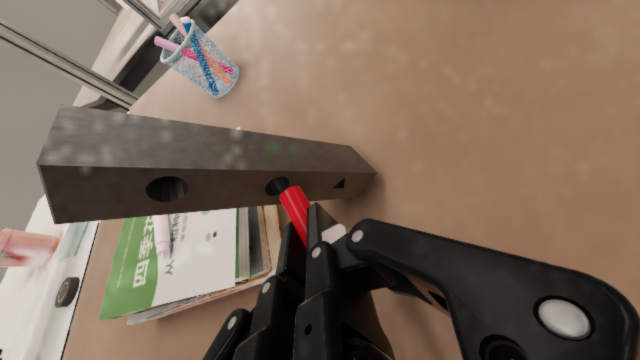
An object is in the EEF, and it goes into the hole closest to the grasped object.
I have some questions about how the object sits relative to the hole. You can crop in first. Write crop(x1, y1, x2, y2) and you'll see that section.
crop(240, 140, 340, 240)
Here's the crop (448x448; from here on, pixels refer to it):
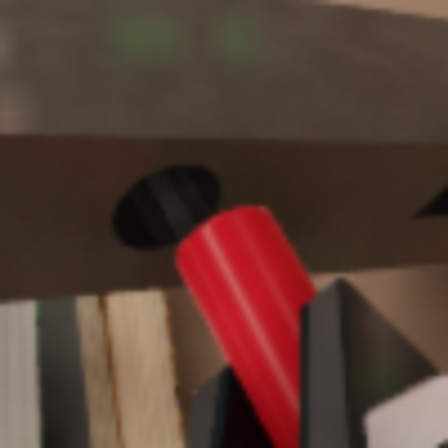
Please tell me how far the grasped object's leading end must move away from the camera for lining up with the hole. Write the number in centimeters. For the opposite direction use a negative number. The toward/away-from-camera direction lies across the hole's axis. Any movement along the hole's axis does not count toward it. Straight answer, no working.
0.32
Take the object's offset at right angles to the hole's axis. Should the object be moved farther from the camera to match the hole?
Yes
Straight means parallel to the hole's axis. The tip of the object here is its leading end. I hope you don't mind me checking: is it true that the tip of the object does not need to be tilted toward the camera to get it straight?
Yes
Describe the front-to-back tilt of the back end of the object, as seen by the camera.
Leaning away from the camera
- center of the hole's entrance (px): (167, 208)
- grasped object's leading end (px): (221, 234)
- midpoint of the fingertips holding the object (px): (320, 381)
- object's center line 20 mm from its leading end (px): (288, 353)
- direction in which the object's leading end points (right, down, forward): [-0.50, -0.77, 0.40]
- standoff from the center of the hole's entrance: 1.17 cm
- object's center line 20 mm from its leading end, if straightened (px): (285, 341)
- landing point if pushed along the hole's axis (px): (188, 180)
